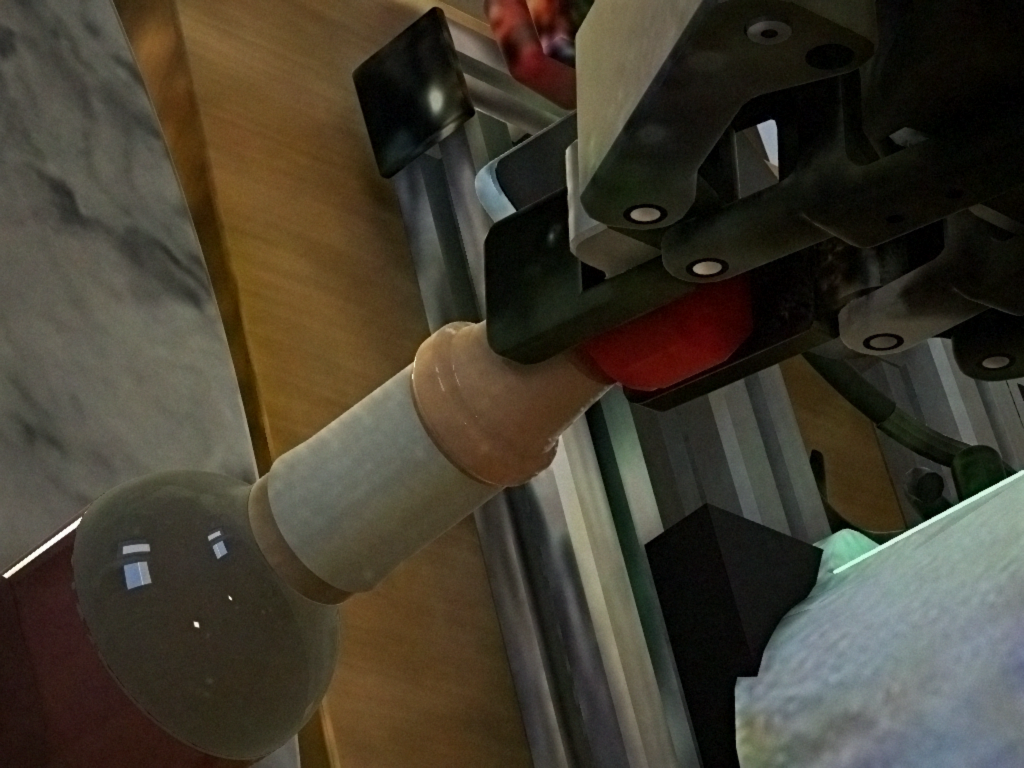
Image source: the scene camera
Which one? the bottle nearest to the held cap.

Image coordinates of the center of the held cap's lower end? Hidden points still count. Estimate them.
[624, 313]
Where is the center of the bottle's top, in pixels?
[582, 333]
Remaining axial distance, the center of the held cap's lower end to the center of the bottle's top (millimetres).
6.3 mm
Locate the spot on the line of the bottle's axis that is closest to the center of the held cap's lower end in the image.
[613, 310]
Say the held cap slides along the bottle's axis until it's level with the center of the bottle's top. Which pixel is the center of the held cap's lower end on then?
[593, 336]
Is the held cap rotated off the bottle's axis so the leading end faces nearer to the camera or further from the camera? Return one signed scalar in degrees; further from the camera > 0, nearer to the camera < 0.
11
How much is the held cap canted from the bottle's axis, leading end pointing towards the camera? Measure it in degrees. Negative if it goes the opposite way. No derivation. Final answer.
-11
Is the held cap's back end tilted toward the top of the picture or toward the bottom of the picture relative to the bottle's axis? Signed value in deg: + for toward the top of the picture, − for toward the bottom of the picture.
-9
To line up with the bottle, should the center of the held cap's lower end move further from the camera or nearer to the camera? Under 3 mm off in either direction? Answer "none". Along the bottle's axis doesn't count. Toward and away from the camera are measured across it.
none
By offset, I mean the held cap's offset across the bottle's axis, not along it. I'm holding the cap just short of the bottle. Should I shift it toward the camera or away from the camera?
I should shift it toward the camera.
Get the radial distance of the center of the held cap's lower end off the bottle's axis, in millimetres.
2.6 mm
